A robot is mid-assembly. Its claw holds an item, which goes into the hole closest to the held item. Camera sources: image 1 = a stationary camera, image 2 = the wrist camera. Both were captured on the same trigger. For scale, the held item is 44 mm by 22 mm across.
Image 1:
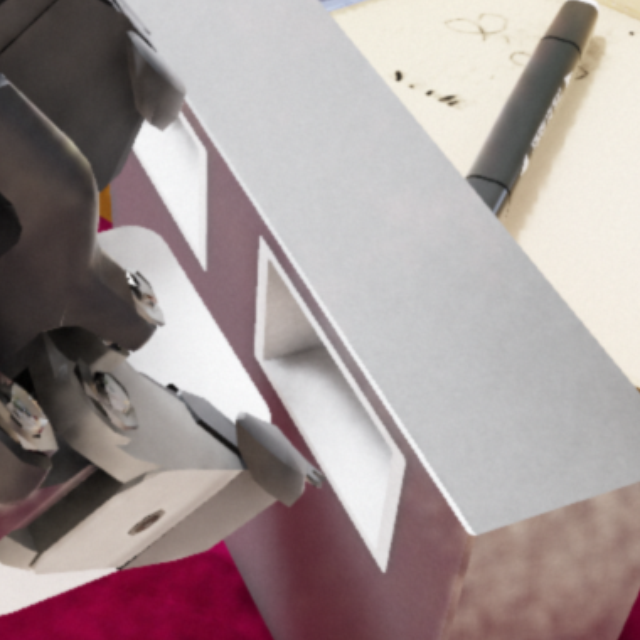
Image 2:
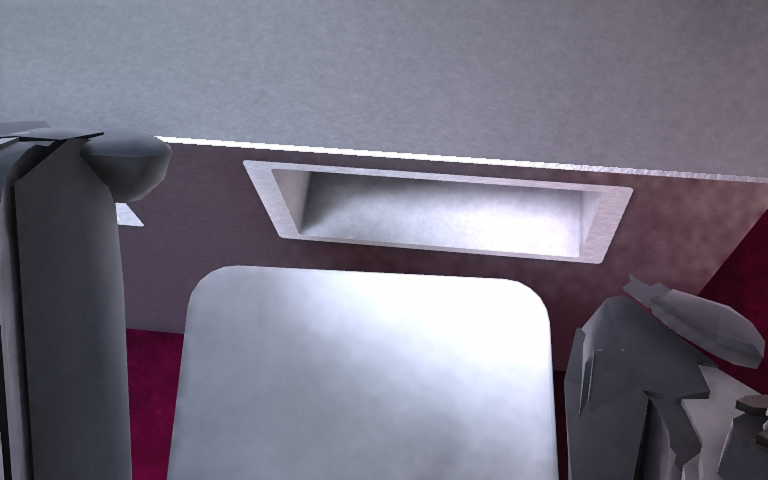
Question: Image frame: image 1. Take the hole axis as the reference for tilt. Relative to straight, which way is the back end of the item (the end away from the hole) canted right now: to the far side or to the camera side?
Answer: Camera side
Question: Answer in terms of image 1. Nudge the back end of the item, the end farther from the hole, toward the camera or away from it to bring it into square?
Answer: Away from it
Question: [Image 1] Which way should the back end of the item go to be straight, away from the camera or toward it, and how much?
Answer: Away from the camera, 3.8 degrees.
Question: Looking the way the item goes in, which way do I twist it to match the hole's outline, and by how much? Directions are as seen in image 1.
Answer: Counterclockwise, 9.2°
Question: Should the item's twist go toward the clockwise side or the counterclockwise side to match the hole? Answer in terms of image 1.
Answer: counterclockwise
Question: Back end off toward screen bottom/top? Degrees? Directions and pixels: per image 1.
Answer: Toward screen bottom, 4.1°
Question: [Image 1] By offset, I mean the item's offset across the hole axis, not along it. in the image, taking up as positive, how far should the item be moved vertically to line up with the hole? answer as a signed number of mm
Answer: -10.1 mm
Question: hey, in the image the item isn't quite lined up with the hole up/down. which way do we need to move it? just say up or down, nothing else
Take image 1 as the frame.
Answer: down
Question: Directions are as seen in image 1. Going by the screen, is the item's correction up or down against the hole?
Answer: The correction is down on the screen.
